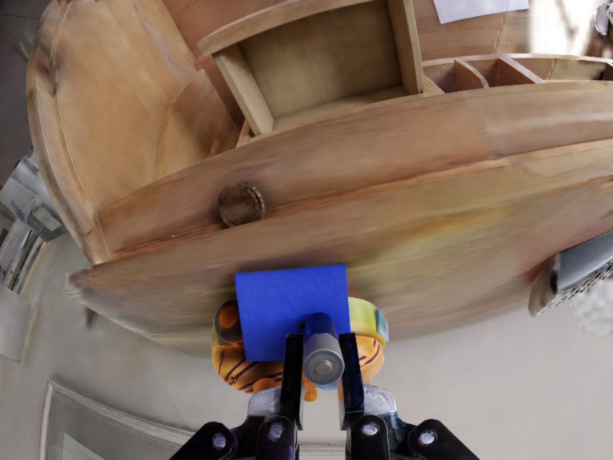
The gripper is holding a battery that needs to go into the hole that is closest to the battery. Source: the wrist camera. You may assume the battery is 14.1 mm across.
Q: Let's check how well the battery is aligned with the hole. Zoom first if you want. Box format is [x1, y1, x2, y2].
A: [280, 290, 390, 400]
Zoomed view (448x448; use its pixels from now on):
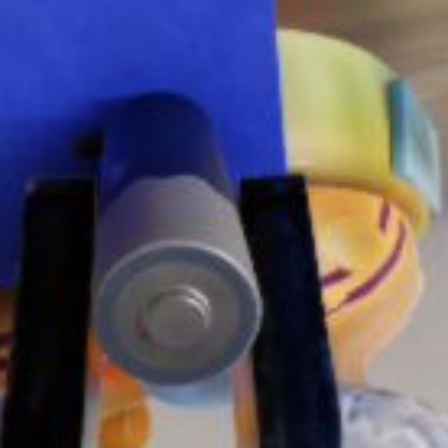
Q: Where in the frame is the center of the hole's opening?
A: x=164, y=173
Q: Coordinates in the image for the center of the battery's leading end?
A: x=160, y=144
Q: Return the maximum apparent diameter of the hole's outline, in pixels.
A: 127 px
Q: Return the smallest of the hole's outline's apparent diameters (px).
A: 116 px
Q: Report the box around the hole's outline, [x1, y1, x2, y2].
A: [100, 113, 227, 230]
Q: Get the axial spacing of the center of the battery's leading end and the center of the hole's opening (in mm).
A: 2.0 mm
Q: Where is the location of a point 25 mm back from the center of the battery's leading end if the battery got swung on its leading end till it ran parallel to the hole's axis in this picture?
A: x=165, y=218
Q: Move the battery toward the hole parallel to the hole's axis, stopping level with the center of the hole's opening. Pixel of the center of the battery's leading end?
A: x=159, y=139
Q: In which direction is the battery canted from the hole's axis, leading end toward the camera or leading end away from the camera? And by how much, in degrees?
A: Away, 1 degree
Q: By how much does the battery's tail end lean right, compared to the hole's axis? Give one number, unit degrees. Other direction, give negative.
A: 0
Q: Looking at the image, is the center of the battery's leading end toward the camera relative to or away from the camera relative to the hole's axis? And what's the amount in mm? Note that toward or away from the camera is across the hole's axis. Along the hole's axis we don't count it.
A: Toward, 4.7 mm
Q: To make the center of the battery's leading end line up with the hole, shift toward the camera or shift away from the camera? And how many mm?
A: Away, 4.7 mm
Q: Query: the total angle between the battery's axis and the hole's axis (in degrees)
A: 1 degree
